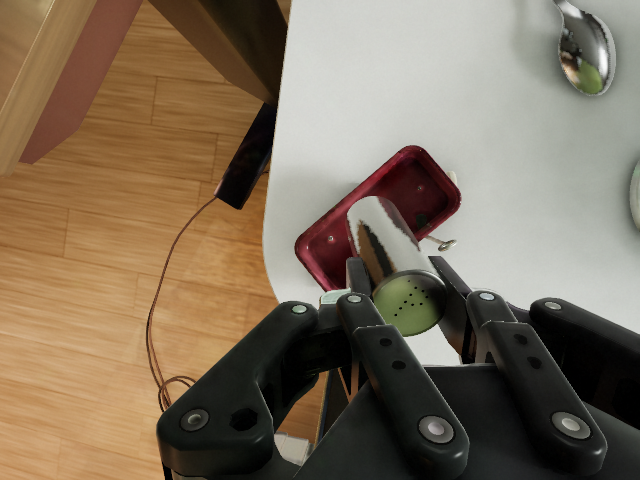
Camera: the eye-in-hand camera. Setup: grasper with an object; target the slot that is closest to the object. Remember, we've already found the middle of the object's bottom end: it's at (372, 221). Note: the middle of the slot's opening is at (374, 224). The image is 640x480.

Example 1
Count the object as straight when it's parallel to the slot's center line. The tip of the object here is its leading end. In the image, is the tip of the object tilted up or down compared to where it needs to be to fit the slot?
up
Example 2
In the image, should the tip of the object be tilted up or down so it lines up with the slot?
down
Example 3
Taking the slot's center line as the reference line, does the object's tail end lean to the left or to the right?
right
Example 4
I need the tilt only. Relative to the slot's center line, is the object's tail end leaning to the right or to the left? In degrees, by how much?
11° right
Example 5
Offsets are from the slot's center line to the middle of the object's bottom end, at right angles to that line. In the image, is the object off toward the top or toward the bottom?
Top
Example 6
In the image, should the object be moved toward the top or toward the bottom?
Bottom
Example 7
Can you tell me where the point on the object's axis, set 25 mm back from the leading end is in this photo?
(380, 240)
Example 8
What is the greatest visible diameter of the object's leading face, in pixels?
55
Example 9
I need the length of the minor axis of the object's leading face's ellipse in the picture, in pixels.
49
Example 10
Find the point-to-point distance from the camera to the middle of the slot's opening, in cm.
23.0 cm
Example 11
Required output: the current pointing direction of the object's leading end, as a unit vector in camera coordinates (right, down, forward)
[-0.05, -0.44, 0.90]
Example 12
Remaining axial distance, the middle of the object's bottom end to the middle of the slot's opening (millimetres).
Unclear from nearly end-on: probably 0 to 16 mm. A side view would settle it.
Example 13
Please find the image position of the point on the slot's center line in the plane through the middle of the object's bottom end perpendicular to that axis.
(374, 224)
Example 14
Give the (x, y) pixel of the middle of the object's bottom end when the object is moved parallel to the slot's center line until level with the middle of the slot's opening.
(372, 221)
